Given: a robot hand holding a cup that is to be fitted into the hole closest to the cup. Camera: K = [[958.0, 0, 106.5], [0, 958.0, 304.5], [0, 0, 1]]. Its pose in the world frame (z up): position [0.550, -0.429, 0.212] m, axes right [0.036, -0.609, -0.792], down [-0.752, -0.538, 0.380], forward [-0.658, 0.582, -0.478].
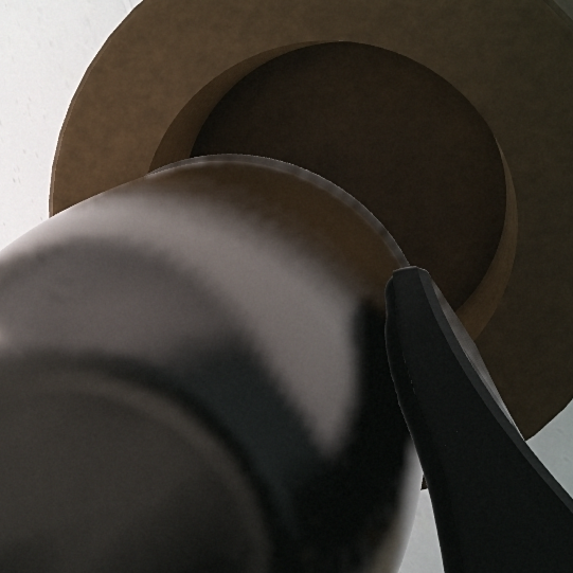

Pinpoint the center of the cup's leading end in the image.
x=235, y=336
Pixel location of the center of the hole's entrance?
x=317, y=231
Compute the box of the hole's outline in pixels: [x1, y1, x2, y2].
[140, 40, 517, 405]
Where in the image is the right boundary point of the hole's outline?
x=516, y=243
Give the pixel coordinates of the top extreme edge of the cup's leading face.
x=238, y=152
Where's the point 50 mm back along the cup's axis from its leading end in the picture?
x=151, y=457
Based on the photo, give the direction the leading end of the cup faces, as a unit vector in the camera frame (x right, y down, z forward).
[0.36, -0.32, 0.88]
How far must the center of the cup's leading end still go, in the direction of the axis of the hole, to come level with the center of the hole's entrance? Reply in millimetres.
Unclear when looking along the axis: about 13 to 35 mm. A look from the side would help.
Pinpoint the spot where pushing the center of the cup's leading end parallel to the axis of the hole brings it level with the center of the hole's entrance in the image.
x=257, y=305
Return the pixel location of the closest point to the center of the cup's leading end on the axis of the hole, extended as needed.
x=301, y=254
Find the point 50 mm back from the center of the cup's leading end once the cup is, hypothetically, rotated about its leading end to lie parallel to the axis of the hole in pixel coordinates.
x=164, y=434
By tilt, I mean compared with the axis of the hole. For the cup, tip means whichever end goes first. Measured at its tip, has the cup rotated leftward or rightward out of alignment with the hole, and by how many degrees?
Rightward, 2°
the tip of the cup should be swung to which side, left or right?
left
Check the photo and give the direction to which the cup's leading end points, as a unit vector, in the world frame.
[-0.33, 0.46, -0.82]
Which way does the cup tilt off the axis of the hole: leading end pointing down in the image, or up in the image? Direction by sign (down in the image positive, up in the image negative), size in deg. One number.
-4
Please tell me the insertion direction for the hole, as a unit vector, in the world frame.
[-0.40, 0.47, -0.79]
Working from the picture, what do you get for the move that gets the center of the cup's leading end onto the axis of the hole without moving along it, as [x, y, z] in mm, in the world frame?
[17.0, -3.1, -10.6]
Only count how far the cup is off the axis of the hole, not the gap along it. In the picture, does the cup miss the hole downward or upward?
It misses downward in the picture.
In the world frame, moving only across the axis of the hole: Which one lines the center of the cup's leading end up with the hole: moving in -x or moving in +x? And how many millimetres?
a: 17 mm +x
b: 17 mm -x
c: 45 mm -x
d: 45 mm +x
a
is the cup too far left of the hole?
yes
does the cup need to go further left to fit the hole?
no
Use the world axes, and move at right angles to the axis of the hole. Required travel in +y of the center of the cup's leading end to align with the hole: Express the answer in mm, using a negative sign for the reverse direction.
-3
